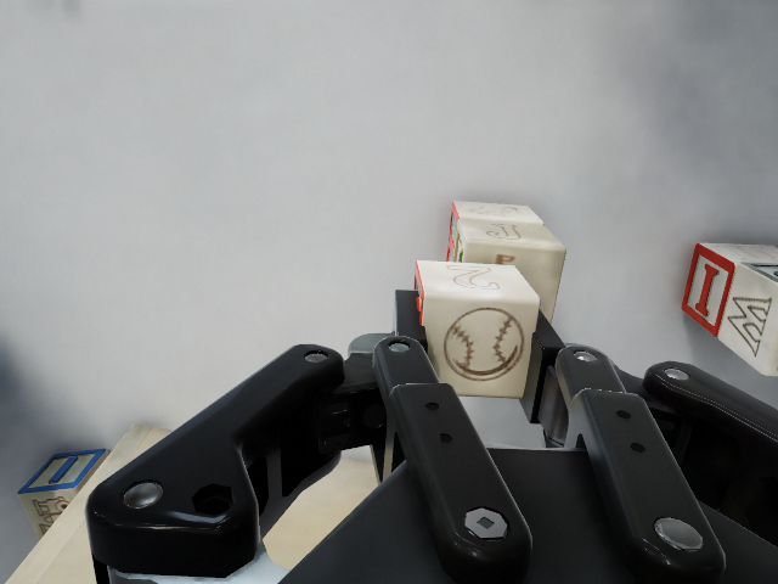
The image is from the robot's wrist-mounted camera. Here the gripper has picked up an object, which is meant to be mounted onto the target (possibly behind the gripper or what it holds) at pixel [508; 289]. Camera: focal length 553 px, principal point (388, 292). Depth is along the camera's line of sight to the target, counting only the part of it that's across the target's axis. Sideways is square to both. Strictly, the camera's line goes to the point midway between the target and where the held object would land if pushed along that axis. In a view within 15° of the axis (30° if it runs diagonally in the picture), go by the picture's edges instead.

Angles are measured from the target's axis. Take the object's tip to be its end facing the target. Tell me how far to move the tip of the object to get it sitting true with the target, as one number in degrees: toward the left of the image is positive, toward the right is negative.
-3°
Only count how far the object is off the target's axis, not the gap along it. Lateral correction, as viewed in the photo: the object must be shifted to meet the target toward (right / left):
Right
